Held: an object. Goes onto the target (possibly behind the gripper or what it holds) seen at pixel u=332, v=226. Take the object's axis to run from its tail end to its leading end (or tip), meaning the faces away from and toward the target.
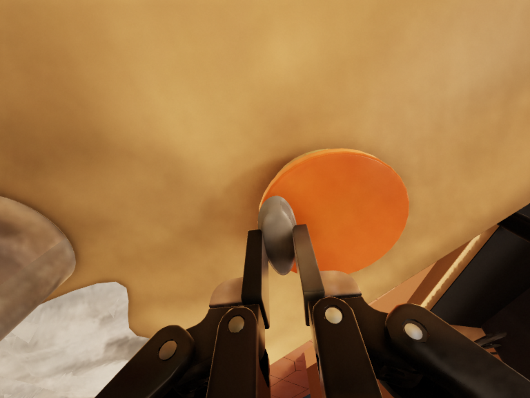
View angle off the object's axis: 39.5°
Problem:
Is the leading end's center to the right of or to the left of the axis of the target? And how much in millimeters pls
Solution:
Left, 27.7 mm
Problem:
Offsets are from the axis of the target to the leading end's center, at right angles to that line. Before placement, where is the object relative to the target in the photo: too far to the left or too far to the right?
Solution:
It's too far to the left.
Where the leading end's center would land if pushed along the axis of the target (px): x=278, y=231
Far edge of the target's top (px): x=342, y=276
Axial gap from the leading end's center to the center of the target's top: 6.9 mm
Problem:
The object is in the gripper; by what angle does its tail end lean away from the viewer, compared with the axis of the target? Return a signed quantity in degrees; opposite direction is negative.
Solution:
0.3
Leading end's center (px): x=279, y=240
